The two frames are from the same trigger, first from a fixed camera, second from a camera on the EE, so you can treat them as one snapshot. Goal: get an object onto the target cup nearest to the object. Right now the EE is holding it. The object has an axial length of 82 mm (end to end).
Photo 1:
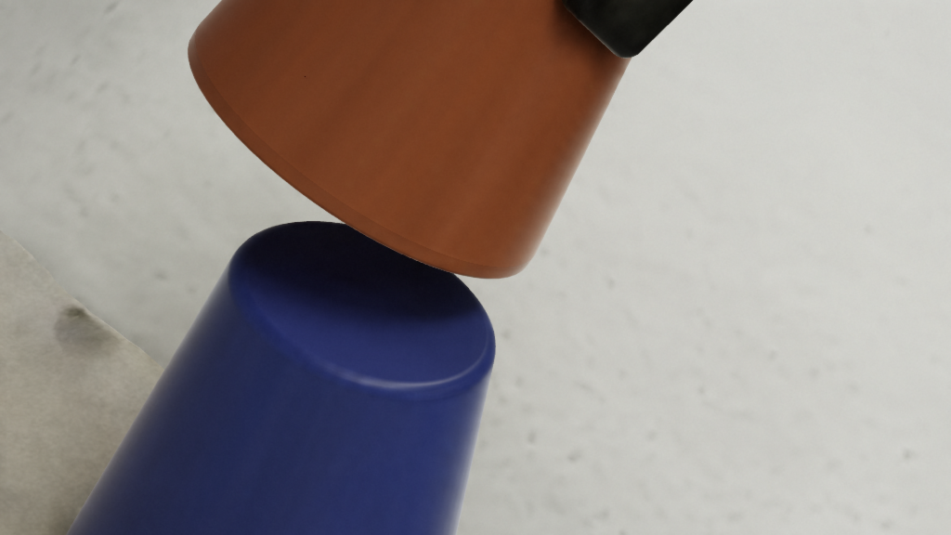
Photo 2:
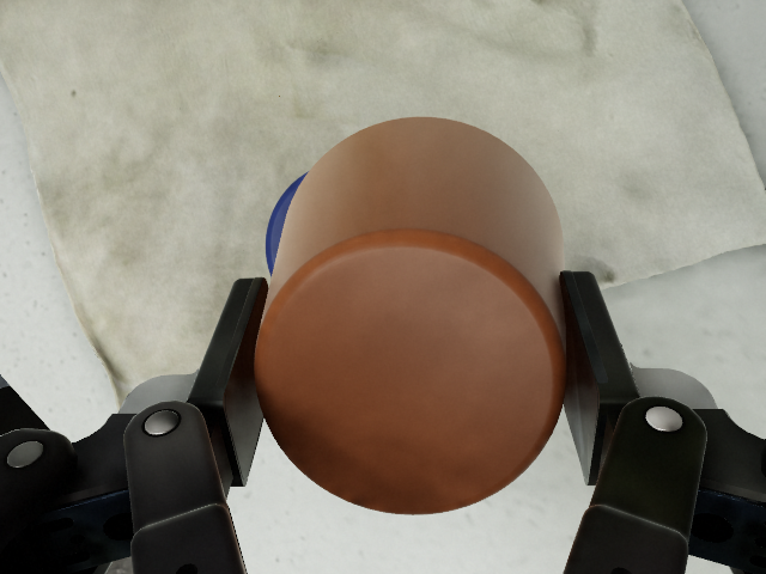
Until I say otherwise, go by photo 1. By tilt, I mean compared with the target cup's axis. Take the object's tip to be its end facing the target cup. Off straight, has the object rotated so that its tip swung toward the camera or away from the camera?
Toward the camera
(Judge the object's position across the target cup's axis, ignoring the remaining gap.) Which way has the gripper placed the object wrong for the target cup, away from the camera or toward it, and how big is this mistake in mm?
Away from the camera, 20.0 mm.
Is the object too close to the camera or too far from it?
Too far
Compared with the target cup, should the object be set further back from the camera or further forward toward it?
Further forward
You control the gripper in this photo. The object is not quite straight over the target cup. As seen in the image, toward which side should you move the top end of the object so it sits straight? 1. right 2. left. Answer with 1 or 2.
2
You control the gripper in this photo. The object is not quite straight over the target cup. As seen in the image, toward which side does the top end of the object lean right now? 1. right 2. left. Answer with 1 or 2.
1
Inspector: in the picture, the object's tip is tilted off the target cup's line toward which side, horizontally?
Left
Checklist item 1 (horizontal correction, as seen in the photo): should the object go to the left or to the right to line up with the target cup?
Right
